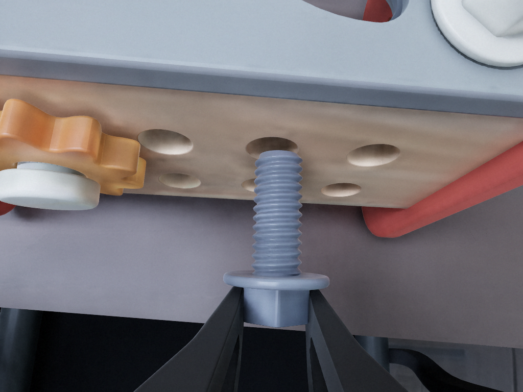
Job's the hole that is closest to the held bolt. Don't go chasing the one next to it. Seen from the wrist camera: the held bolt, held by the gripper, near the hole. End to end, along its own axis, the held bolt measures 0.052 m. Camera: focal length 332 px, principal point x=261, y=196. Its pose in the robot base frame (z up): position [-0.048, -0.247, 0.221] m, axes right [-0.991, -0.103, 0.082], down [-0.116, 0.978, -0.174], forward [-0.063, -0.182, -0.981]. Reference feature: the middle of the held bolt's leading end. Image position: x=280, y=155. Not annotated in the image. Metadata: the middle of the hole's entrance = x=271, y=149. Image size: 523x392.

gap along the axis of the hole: 2.2 mm
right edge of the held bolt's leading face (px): x=302, y=155
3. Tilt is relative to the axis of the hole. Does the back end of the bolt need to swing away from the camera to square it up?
No
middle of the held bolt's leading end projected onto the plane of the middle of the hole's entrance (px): x=280, y=149
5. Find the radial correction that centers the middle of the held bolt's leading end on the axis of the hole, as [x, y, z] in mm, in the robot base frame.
[2.8, 0.2, -0.3]
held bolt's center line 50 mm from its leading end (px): x=276, y=312
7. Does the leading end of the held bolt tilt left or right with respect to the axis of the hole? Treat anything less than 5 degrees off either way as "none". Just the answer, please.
none
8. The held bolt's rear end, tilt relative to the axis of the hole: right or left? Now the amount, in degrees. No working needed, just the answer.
left, 1 degree
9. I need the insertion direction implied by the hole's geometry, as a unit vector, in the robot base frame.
[0.06, -0.99, -0.16]
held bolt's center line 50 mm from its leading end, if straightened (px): x=279, y=315
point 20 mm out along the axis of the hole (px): x=270, y=206
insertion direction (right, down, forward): [0.03, -0.94, 0.33]
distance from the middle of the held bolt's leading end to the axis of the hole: 2.8 mm
